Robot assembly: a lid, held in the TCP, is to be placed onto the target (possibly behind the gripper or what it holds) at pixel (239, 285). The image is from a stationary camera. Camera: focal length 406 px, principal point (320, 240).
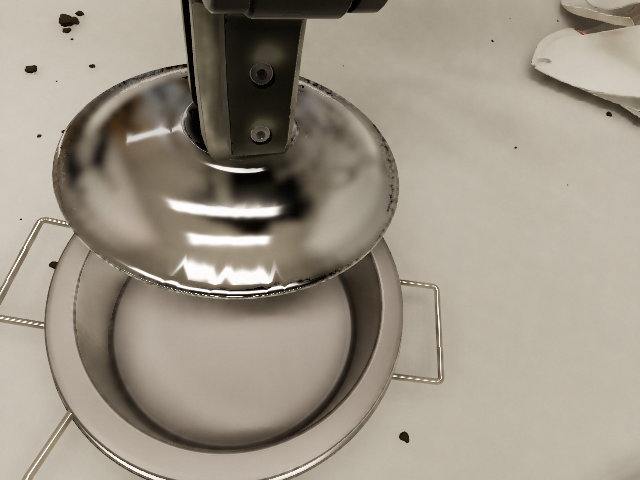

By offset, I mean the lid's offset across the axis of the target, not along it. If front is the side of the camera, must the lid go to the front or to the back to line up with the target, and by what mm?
To the front, 35.3 mm.

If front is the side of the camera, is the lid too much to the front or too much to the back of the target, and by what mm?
Too much to the back, 35.3 mm.

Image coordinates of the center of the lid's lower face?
(240, 154)

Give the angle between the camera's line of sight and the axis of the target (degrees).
23°

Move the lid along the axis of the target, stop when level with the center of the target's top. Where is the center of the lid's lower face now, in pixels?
(239, 184)

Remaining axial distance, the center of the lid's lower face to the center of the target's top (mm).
15.0 mm

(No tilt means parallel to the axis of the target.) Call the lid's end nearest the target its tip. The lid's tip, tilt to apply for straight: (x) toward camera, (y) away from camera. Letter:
y

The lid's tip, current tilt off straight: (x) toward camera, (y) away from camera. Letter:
x

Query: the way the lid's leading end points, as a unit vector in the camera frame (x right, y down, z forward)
[-0.17, 0.60, 0.78]
